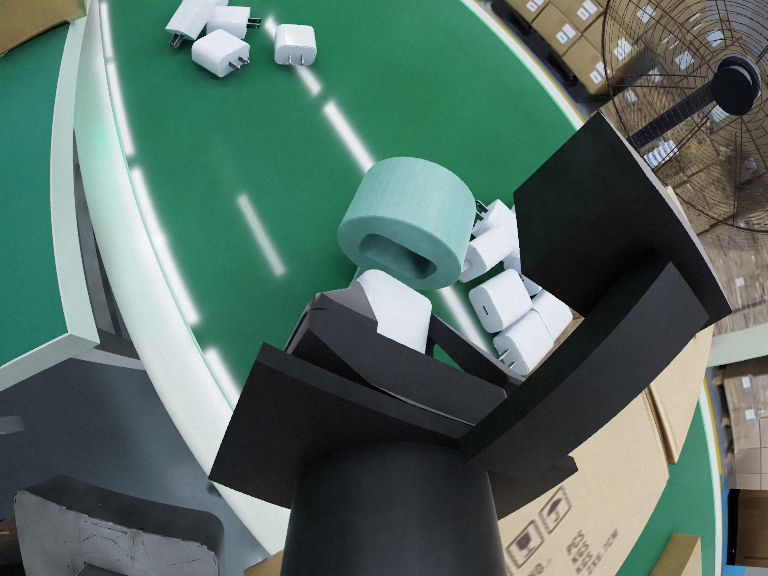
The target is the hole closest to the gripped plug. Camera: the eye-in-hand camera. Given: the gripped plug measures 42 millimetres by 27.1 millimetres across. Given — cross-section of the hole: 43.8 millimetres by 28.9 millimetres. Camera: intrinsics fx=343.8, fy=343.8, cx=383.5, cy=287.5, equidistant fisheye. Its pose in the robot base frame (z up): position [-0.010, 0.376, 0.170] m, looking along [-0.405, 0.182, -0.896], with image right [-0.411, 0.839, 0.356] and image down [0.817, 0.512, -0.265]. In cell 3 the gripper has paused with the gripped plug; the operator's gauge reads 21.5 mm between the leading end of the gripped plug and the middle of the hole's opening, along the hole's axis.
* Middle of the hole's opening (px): [397, 258]
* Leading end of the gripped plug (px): [391, 296]
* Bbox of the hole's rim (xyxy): [358, 233, 437, 279]
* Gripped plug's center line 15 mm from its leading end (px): [386, 318]
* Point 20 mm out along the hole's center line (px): [385, 289]
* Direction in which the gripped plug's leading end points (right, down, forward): [0.20, -0.75, 0.63]
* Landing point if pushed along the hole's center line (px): [403, 262]

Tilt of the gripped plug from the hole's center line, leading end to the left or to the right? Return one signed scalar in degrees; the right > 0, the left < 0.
-5

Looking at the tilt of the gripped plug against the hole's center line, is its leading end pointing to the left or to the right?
Left

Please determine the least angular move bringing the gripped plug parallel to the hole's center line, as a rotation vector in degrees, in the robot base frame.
[-2, 17, 0]

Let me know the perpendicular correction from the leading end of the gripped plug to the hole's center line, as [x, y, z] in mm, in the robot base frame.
[0.5, -4.6, 0.6]

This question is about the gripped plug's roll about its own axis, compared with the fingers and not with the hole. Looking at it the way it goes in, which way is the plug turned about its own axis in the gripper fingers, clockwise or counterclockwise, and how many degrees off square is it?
5° clockwise

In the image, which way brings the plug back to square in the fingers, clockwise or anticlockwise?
anticlockwise

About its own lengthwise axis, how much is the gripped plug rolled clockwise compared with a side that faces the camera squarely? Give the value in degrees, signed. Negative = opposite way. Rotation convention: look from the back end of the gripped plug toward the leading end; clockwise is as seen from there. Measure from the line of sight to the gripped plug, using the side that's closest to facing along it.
26

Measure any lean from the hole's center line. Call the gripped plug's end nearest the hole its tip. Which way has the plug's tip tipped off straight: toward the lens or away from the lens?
Away from the lens, by 16°.

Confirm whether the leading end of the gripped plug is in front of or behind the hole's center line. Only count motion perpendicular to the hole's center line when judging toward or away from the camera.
Behind

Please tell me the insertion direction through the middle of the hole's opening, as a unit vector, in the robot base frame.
[-0.99, -0.10, 0.00]

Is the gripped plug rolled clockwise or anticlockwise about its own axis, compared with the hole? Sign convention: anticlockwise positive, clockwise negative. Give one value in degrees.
-7

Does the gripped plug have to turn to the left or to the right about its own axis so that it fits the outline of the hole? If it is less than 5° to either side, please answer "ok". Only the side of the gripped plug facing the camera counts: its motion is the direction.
Left
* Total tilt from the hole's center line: 17°
